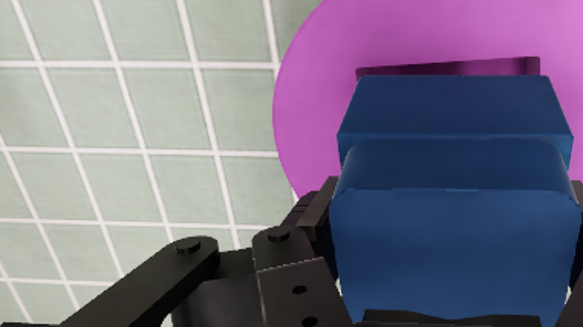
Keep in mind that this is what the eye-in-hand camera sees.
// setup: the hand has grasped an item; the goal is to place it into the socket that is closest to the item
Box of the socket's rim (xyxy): [354, 55, 540, 215]
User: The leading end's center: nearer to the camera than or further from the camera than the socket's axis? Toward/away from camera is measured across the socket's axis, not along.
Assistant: Nearer
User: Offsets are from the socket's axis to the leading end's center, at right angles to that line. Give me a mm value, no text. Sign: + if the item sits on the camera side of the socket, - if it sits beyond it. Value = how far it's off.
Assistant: 2.3
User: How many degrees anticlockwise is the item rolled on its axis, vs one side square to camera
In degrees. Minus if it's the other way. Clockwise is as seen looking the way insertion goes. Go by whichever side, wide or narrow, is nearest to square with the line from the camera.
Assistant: 0
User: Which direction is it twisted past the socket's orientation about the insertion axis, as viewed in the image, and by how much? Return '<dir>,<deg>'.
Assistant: clockwise,4
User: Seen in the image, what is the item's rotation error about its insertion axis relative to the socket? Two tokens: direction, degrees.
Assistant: clockwise 4
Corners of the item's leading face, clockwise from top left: (359, 74), (550, 74), (531, 221), (373, 217)
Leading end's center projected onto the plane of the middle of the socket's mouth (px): (452, 138)
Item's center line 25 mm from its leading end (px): (452, 197)
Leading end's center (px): (452, 154)
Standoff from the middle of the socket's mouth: 12.3 mm
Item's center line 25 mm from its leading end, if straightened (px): (451, 192)
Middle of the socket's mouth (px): (451, 143)
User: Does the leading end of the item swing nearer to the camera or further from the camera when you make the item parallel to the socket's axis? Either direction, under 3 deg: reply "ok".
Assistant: Further
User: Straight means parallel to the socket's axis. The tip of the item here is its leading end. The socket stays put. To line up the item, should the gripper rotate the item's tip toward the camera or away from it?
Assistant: Rotate the tip 4° away from the camera.
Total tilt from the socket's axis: 4 deg
